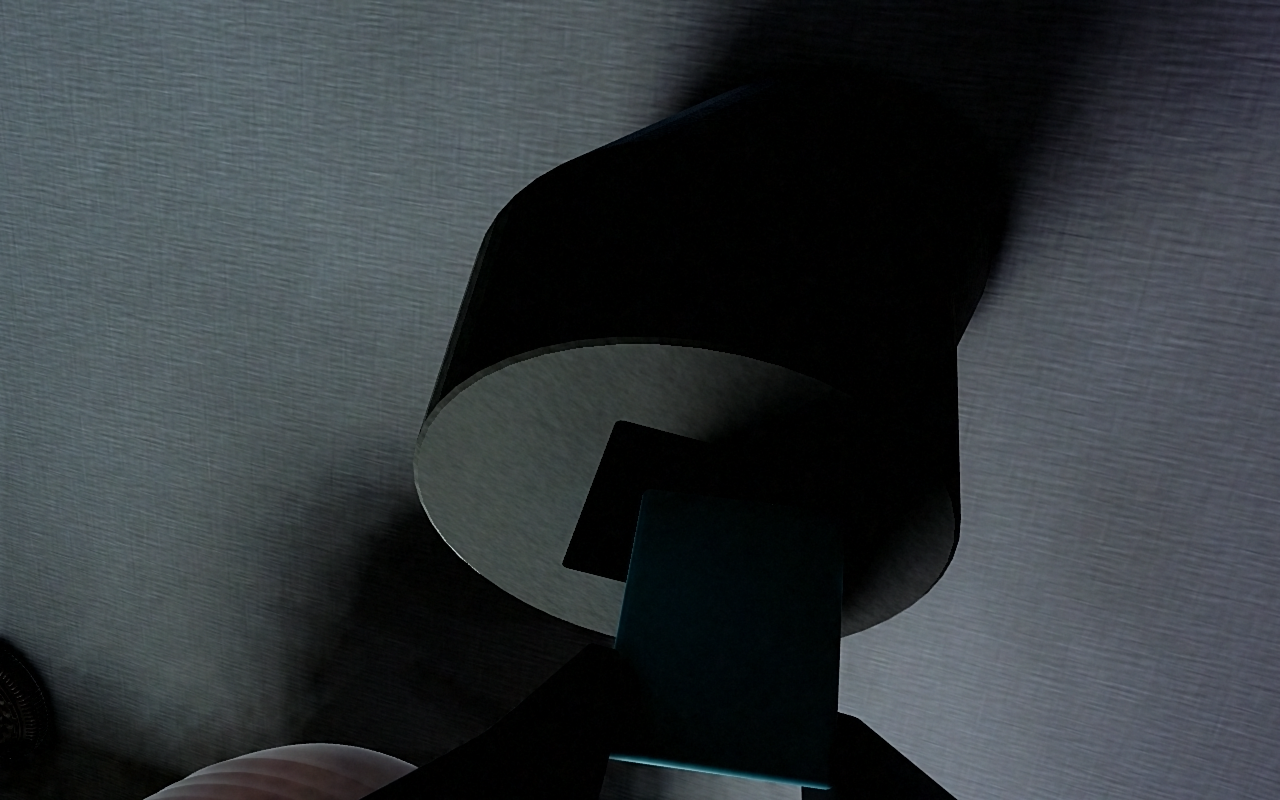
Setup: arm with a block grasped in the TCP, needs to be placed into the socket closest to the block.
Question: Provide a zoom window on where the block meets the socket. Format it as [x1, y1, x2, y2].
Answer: [450, 240, 1010, 800]
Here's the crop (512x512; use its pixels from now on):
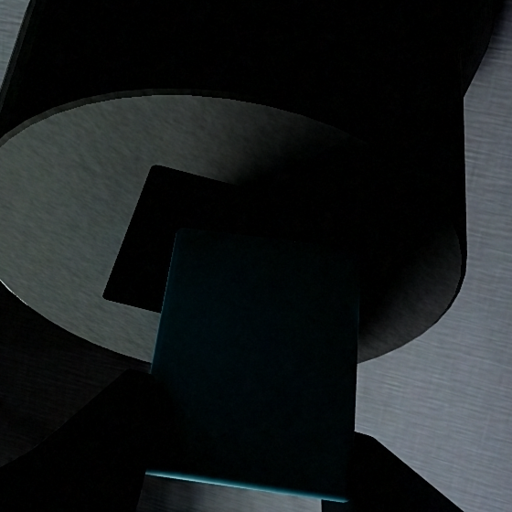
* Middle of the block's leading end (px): [260, 310]
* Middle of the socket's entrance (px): [210, 258]
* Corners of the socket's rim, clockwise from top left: [152, 163], [337, 212], [257, 337], [101, 298]
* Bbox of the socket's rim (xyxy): [101, 163, 337, 337]
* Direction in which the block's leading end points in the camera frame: [0.15, -0.73, 0.67]
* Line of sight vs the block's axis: 56 degrees
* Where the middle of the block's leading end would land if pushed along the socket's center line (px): [262, 288]
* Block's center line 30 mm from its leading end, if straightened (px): [240, 482]

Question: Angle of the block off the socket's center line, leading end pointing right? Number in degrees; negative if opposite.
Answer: 0

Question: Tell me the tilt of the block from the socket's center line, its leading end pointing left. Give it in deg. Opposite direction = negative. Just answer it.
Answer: 0

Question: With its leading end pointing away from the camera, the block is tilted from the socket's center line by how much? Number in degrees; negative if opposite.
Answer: 3

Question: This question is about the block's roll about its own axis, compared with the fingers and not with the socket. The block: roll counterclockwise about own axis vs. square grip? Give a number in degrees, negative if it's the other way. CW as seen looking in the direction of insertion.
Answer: 14

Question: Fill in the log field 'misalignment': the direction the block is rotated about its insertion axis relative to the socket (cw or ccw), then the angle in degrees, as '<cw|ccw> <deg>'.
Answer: ccw 13

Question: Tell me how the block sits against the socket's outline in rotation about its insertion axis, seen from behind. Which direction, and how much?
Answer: Counterclockwise, 13 degrees

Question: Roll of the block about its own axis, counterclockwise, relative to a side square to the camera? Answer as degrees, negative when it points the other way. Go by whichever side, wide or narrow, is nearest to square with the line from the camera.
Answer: 0

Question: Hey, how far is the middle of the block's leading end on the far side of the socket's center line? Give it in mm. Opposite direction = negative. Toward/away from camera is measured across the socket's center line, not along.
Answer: 7

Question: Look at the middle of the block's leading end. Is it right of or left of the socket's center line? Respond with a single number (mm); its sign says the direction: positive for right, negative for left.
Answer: 9

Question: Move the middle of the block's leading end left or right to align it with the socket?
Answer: Left
